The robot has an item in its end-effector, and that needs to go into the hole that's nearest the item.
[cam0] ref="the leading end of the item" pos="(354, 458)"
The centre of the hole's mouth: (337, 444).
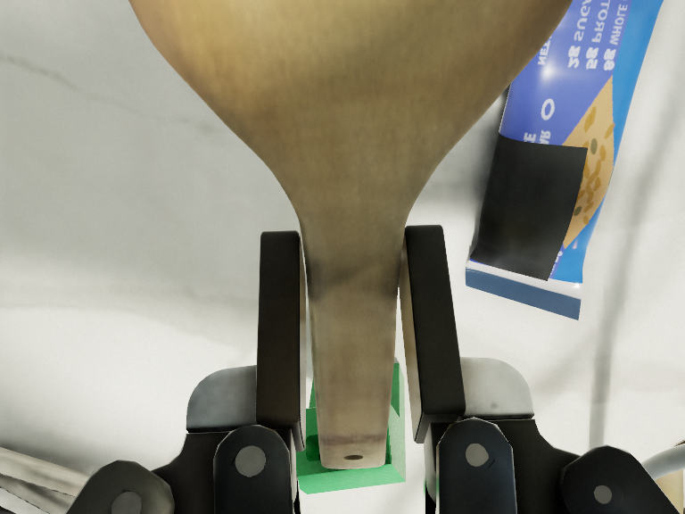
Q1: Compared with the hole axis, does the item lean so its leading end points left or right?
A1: Left

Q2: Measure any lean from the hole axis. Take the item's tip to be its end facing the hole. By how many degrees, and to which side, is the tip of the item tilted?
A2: 15.1° to the left

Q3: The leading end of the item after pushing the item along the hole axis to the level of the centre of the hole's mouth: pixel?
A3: (354, 459)

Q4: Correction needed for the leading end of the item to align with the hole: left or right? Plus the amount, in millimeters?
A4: 7 mm left

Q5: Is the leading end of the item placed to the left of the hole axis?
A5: No

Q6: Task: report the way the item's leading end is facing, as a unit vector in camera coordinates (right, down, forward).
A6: [0.02, 0.51, 0.86]

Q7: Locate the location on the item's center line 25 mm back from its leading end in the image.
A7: (353, 441)

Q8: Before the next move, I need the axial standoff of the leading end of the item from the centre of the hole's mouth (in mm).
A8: 1

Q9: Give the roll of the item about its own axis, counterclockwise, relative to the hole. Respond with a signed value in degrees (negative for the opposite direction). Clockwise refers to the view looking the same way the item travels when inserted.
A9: -1.6

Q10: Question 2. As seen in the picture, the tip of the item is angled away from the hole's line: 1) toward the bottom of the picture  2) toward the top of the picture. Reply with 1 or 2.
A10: 2

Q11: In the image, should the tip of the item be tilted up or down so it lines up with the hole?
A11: down

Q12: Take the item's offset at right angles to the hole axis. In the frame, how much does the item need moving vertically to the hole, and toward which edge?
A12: 7 mm, toward the top edge

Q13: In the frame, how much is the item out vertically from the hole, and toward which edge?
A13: 7 mm, toward the bottom edge
